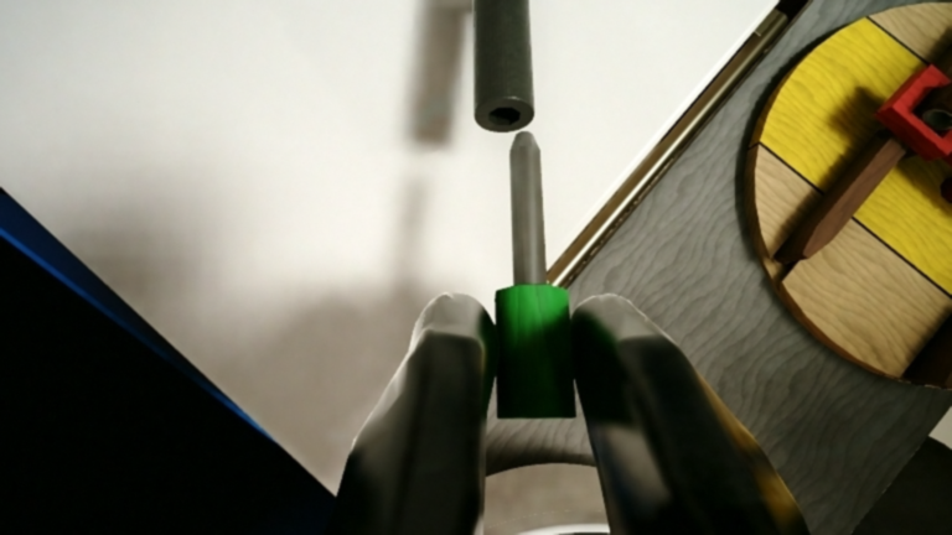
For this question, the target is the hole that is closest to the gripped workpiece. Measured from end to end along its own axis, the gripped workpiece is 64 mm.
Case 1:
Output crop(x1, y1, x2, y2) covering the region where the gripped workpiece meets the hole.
crop(380, 0, 640, 260)
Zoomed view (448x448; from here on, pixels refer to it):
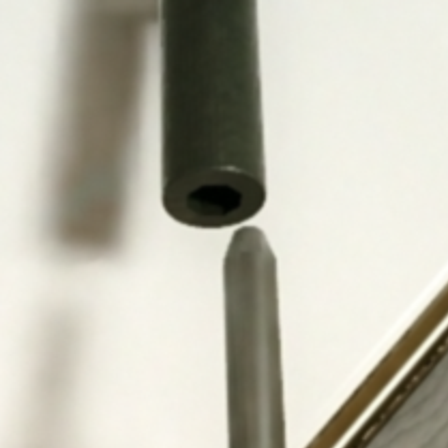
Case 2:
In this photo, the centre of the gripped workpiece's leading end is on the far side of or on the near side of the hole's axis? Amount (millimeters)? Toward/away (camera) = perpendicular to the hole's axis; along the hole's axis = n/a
7.9 mm to the near side
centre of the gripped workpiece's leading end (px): (247, 232)
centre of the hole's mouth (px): (213, 200)
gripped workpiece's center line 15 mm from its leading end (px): (251, 332)
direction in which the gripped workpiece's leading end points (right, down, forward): [-0.01, -0.95, 0.30]
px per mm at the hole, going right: 6.7
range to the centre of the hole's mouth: 13.4 cm
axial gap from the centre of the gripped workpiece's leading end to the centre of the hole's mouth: 10.4 mm
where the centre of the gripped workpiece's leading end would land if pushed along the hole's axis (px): (244, 166)
